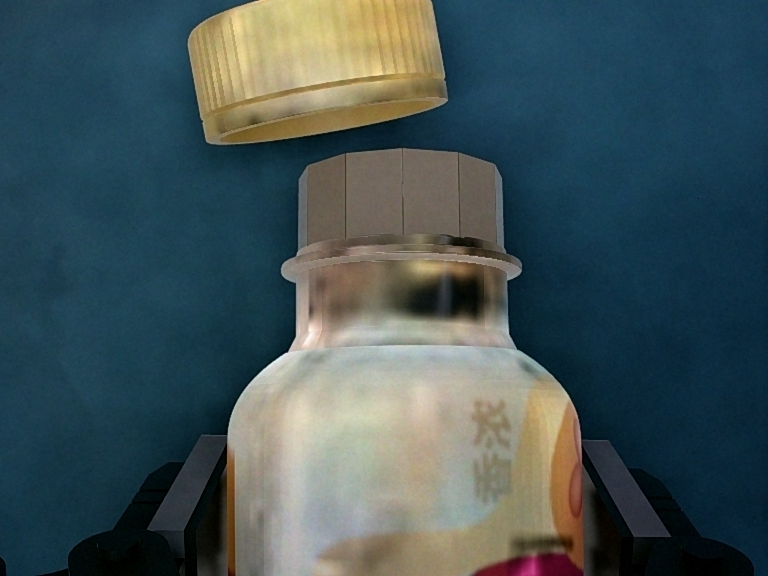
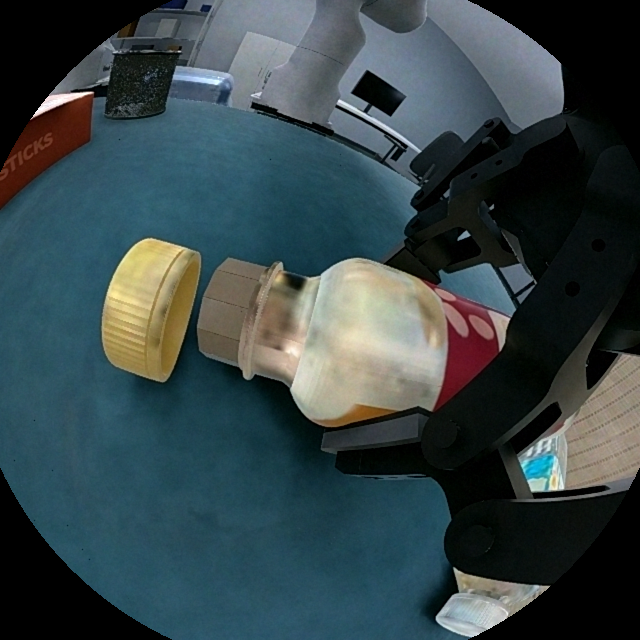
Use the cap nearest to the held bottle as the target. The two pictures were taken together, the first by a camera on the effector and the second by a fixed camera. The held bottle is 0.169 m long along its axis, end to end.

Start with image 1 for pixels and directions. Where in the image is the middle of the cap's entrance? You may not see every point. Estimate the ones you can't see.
[328, 122]
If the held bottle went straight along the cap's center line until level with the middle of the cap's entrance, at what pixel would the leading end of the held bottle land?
[389, 114]
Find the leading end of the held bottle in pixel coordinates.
[400, 178]
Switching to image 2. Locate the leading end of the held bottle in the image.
[220, 307]
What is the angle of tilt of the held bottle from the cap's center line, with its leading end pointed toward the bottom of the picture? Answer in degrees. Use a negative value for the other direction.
0
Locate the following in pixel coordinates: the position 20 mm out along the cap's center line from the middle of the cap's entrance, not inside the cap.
[242, 335]
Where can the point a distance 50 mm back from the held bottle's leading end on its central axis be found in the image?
[364, 346]
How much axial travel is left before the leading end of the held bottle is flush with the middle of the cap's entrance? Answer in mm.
11.0 mm
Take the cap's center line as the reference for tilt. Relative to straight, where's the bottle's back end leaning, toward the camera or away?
It's leaning toward the camera.
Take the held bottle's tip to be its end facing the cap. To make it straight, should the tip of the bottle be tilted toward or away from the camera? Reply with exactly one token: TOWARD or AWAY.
TOWARD
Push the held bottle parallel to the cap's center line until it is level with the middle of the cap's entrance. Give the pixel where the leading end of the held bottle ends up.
[190, 298]
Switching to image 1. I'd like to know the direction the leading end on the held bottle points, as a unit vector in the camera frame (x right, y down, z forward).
[-0.01, -0.99, 0.15]
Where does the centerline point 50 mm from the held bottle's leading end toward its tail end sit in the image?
[404, 481]
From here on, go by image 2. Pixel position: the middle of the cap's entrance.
[180, 317]
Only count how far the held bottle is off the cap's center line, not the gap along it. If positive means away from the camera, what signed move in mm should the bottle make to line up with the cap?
-8.7 mm
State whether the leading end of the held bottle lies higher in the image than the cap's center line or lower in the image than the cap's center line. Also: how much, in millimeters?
higher, 6.6 mm
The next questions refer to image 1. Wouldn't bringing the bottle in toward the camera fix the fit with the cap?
Yes
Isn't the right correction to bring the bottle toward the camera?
Yes
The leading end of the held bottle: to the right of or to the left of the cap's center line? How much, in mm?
right, 10.2 mm
